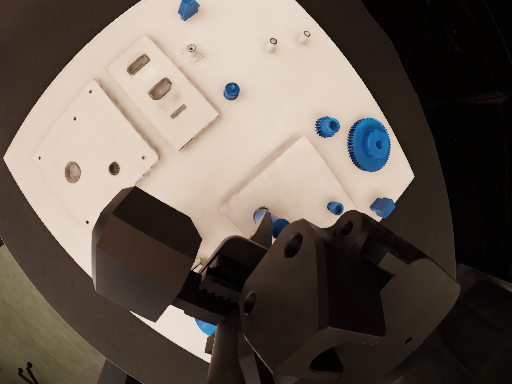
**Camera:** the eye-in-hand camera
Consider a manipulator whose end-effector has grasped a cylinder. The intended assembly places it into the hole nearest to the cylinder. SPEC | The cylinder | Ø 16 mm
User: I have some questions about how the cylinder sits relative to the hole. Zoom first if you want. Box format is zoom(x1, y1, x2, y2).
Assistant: zoom(210, 180, 310, 280)
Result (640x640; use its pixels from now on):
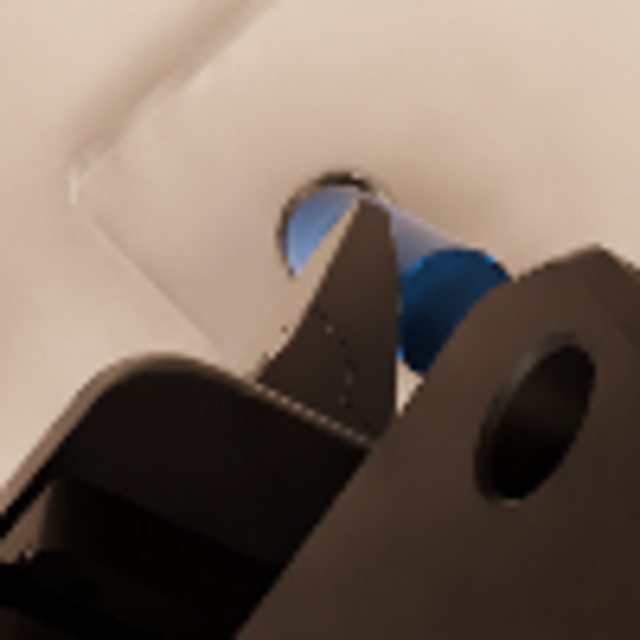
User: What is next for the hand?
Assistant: Swing the cylinder's rear end 2.0 degrees left and 4.5 degrees toward the bottom of the picture, pivoting on its leading end. Shift the cylinder 0.6 mm toward the top of the picture. Then push it straight in.
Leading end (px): (337, 239)
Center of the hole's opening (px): (336, 232)
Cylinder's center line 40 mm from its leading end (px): (429, 299)
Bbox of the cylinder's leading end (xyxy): [284, 184, 390, 292]
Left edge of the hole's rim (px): (278, 235)
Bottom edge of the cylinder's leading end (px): (338, 292)
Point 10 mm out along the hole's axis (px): (353, 250)
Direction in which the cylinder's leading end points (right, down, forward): [-0.24, -0.07, 0.97]
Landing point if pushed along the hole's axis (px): (335, 236)
